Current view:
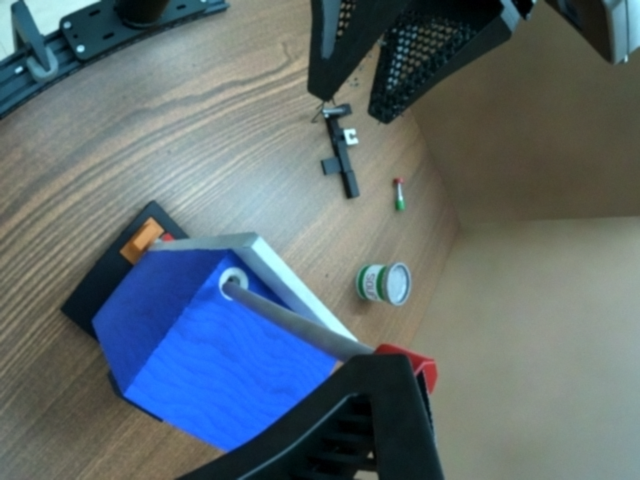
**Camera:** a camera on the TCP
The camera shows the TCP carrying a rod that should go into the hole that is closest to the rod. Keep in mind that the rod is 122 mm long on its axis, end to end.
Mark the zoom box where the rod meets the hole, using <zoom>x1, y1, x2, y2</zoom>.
<zoom>170, 220, 270, 320</zoom>
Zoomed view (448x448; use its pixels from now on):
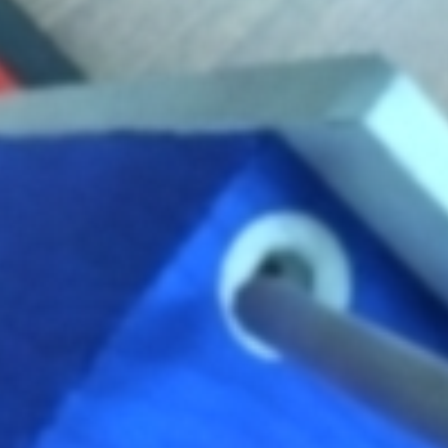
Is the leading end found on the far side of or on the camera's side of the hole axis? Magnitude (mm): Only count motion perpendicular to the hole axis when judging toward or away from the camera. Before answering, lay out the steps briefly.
Leading end at (243, 296), hole at (286, 286)
Gap along the axis ≈ 4.9 mm
Pushed straight in, it lands at (225, 292)
Its miss has a component of 59.8 px towards the camera
Scale that way ≈ 7.26 px/mm
Offset = 59.8 / 7.26 = 8.2 mm
=> Camera's side, 8.2 mm
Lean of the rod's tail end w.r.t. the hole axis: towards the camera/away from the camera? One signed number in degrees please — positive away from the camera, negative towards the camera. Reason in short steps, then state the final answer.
Leading end at (243, 296)
30 mm back along its center line: (355, 358)
If it were straight, that would be at (377, 319)
The difference has a component of 14.7 px towards the camera
At about 8.47 px/mm, that's 14.7 / 8.47 = 1.7 mm
Its tail end leans asin(1.7 / 30) = 3° that way, so its leading end points away from the camera
=> -3
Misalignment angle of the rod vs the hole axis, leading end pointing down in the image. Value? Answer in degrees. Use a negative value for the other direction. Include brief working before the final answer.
Leading end at (243, 296)
30 mm back along its center line: (355, 358)
If it were straight, that would be at (377, 319)
The difference has a component of 42.2 px down in the image
At about 9.97 px/mm, that's 42.2 / 9.97 = 4.2 mm
Its tail end leans asin(4.2 / 30) = 8° that way, so its leading end points up in the image
=> -8
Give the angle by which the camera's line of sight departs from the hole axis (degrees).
29°
